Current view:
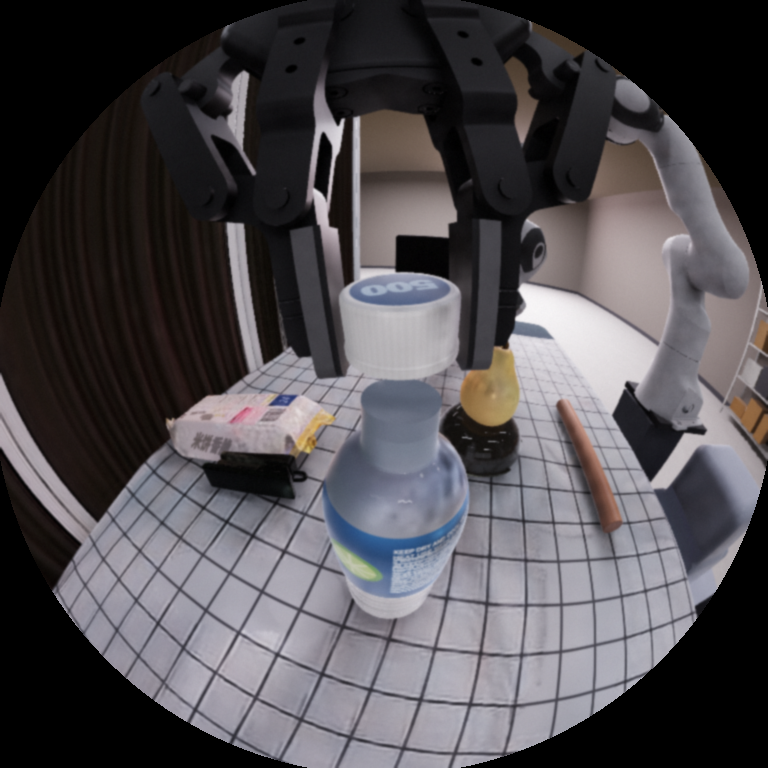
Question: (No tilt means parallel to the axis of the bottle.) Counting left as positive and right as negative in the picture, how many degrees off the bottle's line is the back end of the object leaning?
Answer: 3°
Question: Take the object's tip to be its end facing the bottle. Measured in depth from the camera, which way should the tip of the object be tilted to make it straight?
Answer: Toward the camera
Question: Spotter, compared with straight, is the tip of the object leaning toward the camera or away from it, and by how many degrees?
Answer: Away from the camera, 8°
